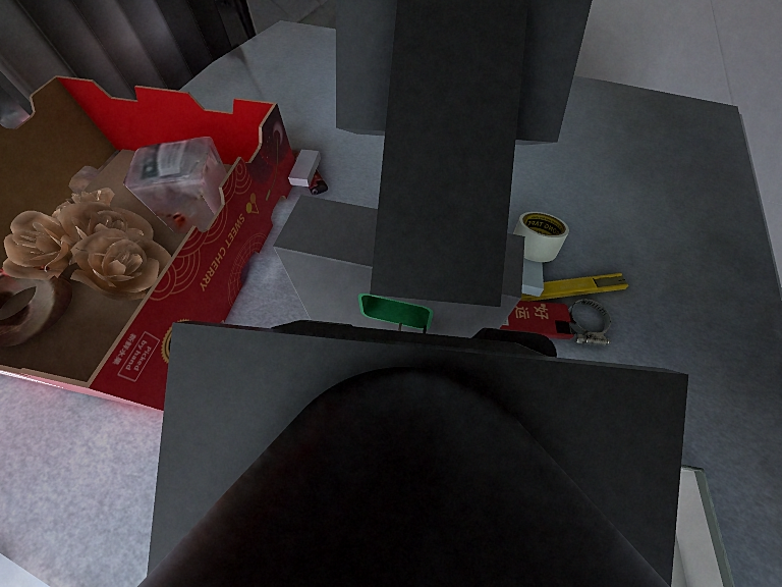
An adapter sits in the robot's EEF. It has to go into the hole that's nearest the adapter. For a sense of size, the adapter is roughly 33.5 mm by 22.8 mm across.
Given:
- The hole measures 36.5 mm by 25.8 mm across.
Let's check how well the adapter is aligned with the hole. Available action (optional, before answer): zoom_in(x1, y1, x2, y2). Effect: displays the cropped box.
zoom_in(300, 230, 520, 450)
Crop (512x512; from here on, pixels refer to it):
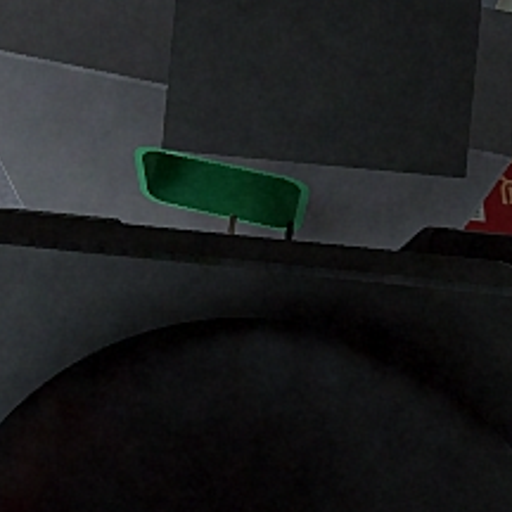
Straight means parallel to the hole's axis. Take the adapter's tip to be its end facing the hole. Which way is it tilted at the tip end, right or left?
left
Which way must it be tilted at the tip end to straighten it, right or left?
right
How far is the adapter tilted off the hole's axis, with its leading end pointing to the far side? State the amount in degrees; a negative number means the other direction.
-6
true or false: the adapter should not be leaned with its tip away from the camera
false
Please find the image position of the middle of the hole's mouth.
(220, 191)
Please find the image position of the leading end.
(261, 221)
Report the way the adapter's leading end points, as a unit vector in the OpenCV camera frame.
[0.13, -0.91, 0.40]
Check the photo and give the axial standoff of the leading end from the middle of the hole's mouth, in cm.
0.4 cm
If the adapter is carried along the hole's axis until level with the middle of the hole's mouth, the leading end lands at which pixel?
(265, 206)
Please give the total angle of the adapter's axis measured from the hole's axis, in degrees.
9 deg
